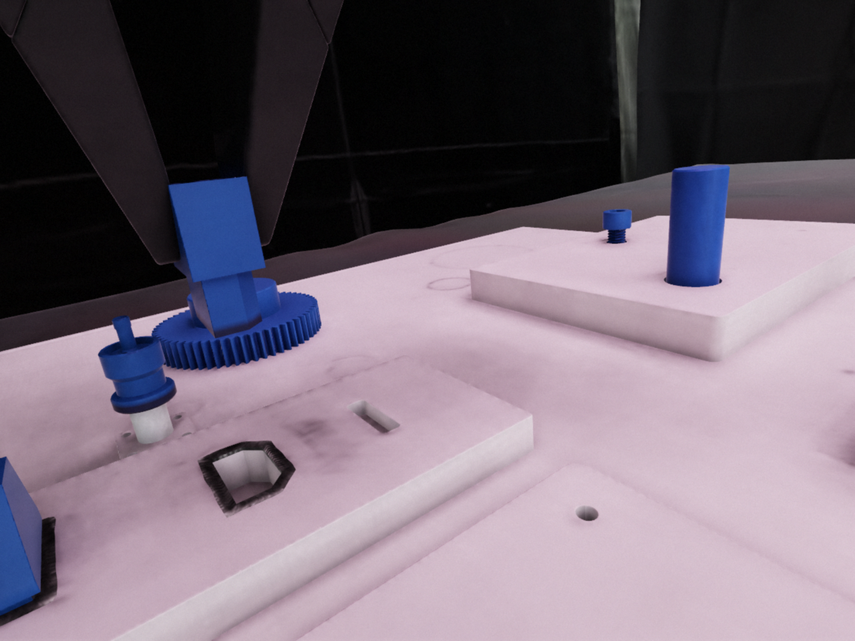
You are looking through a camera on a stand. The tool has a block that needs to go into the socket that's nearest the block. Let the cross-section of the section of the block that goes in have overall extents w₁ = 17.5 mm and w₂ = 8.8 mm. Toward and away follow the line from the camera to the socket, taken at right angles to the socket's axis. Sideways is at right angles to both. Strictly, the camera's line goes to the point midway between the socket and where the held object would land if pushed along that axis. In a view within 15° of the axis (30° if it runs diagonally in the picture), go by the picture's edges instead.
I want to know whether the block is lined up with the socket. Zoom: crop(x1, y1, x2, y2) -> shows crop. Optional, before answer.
crop(60, 120, 510, 570)
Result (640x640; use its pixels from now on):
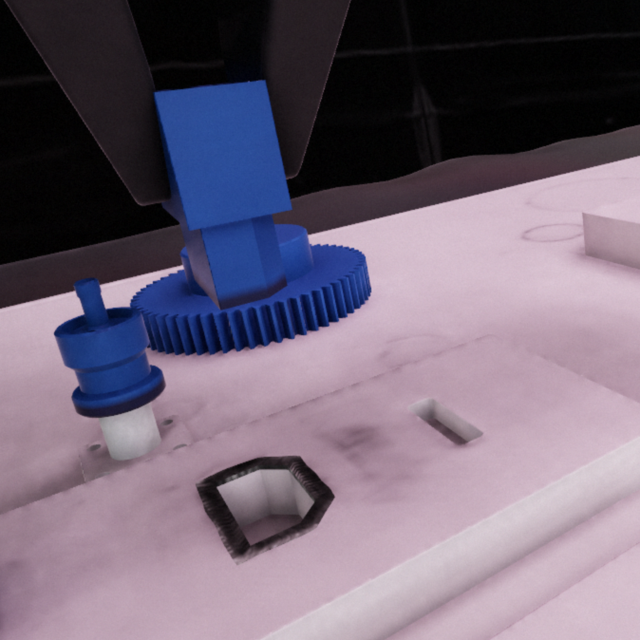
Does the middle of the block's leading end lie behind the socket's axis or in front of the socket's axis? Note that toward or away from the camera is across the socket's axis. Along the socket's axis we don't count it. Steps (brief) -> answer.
Lower end at [241, 284], socket at [266, 497]
Gap along the axis ≈ 28.9 mm
Pushed straight in, it lands at [287, 473]
Its miss has a component of 16.4 px away from the viewer
Scale that way ≈ 3.65 px/mm
Offset = 16.4 / 3.65 = 4.5 mm
So: Behind
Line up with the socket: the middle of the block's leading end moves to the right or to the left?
Left
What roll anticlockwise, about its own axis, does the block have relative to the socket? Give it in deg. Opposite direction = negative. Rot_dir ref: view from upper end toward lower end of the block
-4
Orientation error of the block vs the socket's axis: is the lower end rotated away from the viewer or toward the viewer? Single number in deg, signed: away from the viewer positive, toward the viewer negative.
0
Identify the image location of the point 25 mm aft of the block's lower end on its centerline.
[194, 88]
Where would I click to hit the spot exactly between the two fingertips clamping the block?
[205, 187]
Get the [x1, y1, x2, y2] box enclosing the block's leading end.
[195, 268, 285, 308]
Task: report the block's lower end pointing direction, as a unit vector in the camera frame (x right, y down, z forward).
[0.10, 0.94, 0.32]
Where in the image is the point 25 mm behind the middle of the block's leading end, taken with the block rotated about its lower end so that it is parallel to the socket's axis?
[194, 88]
